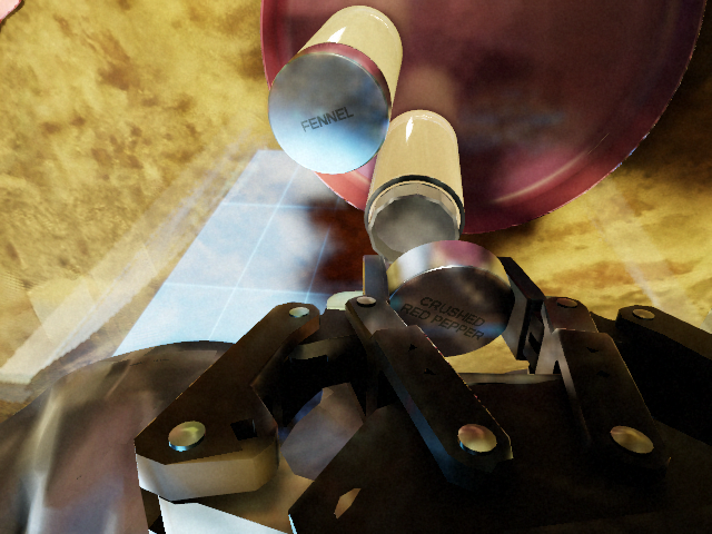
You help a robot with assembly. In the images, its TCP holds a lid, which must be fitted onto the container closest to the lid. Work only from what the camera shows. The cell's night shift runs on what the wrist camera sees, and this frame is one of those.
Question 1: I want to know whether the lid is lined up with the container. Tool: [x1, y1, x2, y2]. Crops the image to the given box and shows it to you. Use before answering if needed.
[310, 160, 530, 380]
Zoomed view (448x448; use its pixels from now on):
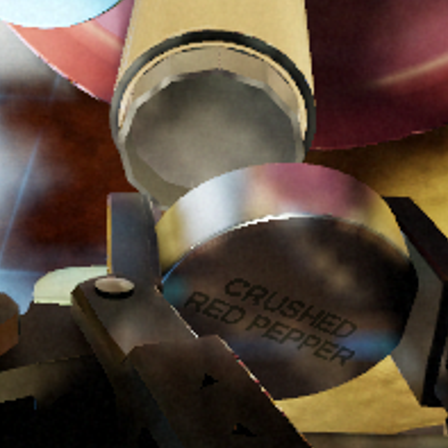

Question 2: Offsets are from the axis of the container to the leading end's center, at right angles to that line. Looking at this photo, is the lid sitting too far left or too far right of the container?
It's sitting too far right.

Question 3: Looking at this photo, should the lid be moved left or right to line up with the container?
It should be moved left.

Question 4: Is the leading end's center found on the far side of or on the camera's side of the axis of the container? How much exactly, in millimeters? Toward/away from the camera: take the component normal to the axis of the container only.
1 mm to the camera's side

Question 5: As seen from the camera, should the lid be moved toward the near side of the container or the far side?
far

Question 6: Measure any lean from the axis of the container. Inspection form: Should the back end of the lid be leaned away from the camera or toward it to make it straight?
The back end should be leaned 2° toward the camera.

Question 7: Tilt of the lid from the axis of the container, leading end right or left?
Left

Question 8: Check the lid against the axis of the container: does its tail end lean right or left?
Right

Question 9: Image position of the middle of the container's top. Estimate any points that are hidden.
[209, 150]

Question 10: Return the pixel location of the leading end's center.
[269, 264]

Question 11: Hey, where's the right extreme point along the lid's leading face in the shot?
[398, 255]

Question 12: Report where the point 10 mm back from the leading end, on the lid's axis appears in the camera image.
[278, 306]

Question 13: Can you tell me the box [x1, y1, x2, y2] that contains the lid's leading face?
[141, 162, 399, 348]

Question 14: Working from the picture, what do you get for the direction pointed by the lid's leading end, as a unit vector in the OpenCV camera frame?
[-0.01, -0.65, 0.76]

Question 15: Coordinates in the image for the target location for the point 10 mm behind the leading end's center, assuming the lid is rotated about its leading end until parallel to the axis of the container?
[270, 304]
